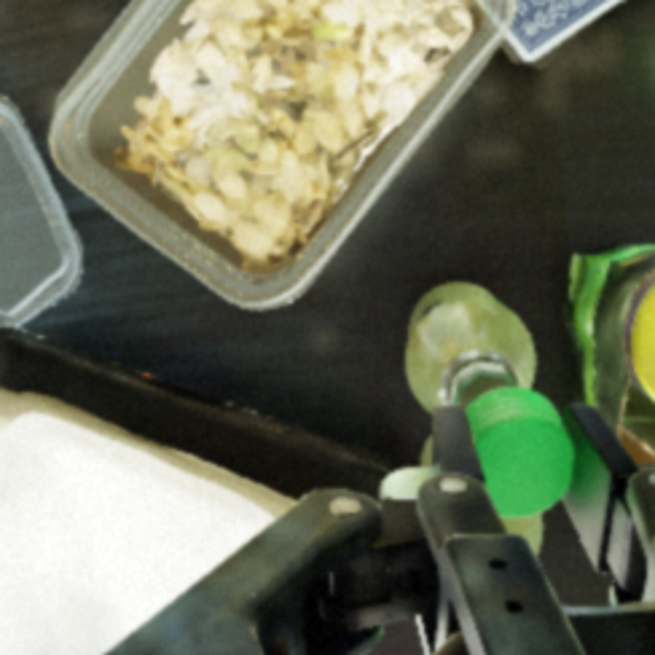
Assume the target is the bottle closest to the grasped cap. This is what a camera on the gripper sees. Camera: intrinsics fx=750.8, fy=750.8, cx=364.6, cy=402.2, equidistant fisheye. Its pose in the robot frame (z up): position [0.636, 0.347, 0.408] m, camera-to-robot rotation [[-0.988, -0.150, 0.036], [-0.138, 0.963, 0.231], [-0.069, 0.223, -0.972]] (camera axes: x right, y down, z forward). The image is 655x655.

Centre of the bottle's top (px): (487, 405)
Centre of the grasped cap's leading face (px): (506, 434)
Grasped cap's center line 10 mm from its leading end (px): (514, 453)
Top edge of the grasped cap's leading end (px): (510, 384)
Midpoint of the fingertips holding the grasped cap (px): (511, 442)
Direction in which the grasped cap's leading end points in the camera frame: [0.00, -0.39, 0.92]
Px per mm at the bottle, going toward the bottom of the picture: 3.5

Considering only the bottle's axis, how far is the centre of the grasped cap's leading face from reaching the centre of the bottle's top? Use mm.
Hard to tell from nearly end-on: about 19 to 41 mm. A look from the side would settle it.
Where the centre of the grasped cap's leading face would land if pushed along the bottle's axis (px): (493, 402)

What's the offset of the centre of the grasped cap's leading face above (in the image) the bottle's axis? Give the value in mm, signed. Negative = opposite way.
0.7

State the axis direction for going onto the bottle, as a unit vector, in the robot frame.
[0.00, 0.00, -1.00]

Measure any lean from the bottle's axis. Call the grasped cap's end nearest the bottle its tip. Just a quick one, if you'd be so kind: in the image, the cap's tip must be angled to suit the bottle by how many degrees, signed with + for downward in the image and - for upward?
+10°

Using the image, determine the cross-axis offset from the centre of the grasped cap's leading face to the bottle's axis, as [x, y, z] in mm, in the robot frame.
[1.4, 0.9, 0.0]

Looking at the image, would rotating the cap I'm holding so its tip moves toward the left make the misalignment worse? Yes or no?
Yes

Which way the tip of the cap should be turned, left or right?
It should be turned to the right.

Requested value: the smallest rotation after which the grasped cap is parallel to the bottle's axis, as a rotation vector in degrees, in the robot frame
[9, 5, 0]
